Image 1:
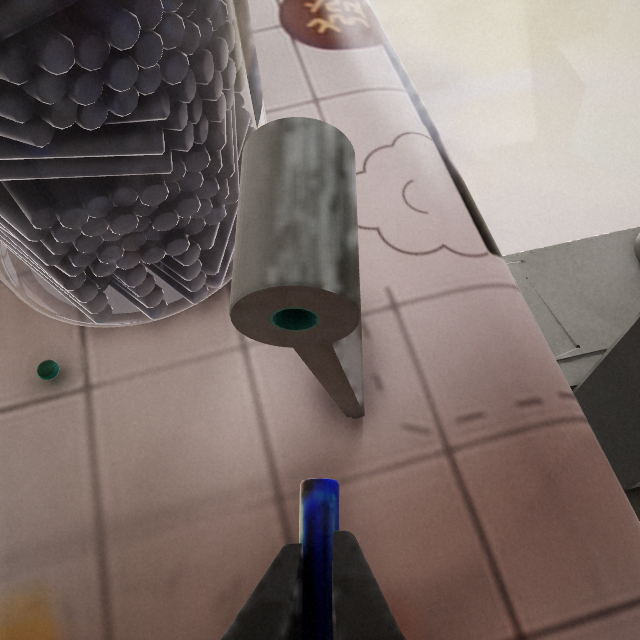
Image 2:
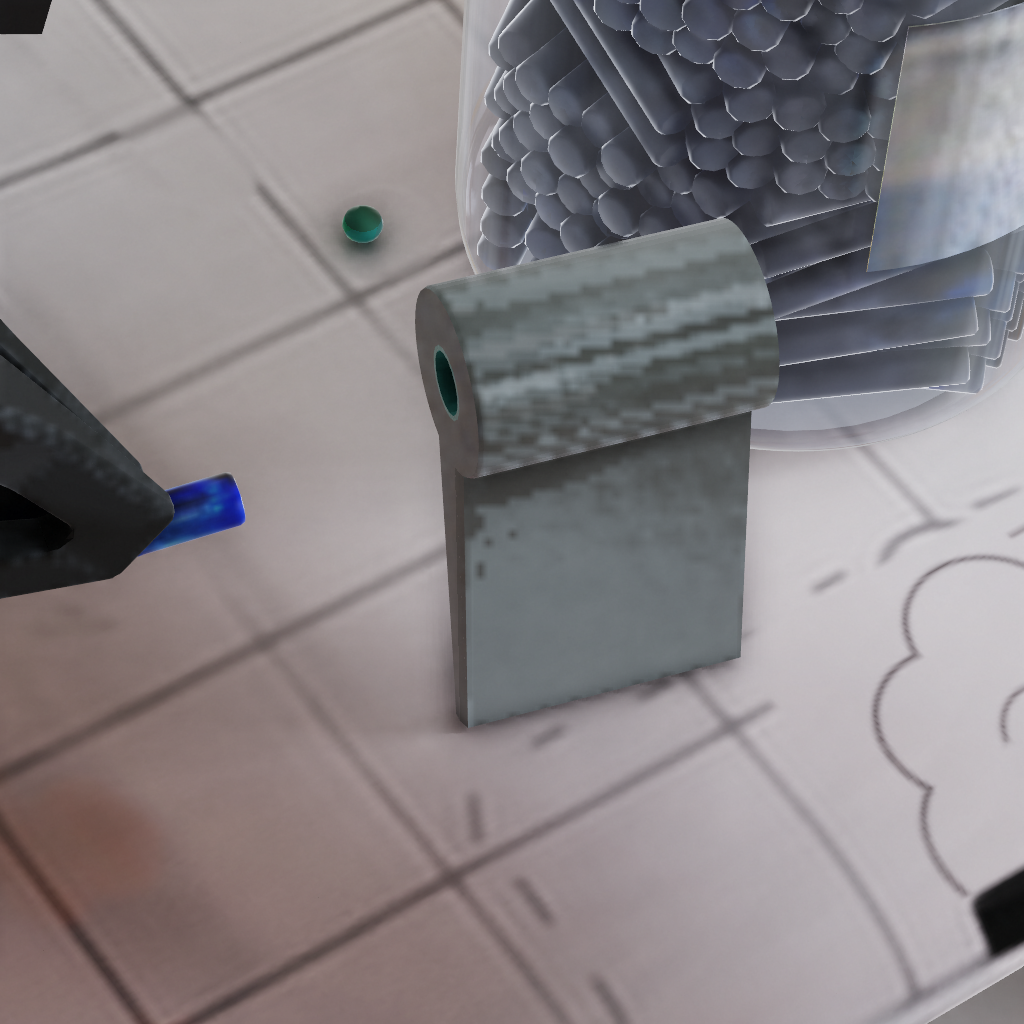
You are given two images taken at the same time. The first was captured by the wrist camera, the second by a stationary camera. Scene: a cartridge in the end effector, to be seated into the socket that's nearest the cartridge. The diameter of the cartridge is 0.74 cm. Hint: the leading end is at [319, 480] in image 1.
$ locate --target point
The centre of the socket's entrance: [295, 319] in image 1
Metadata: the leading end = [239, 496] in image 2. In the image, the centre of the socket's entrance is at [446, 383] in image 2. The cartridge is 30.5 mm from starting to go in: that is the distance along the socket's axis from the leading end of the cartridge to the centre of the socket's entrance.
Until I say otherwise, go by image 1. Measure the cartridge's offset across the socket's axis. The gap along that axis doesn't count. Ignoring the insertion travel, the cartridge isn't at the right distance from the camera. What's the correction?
Bring it closer to the camera.

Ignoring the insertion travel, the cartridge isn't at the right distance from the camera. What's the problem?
It's too far from the camera.

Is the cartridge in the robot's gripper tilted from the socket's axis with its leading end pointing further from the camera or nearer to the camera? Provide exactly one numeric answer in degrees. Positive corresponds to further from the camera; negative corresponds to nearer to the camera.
-6

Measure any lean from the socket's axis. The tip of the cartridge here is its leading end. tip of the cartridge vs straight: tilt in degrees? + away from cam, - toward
-6°
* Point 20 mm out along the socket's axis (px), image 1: [292, 414]
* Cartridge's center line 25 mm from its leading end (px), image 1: [319, 628]
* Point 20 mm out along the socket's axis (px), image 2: [304, 416]
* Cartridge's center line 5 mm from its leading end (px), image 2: [203, 507]
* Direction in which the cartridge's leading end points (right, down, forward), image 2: [0.94, -0.29, 0.16]
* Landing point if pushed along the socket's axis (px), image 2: [455, 444]
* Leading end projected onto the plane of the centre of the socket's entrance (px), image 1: [320, 336]

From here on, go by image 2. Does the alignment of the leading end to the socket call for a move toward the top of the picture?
Yes

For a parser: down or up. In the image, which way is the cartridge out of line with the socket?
down
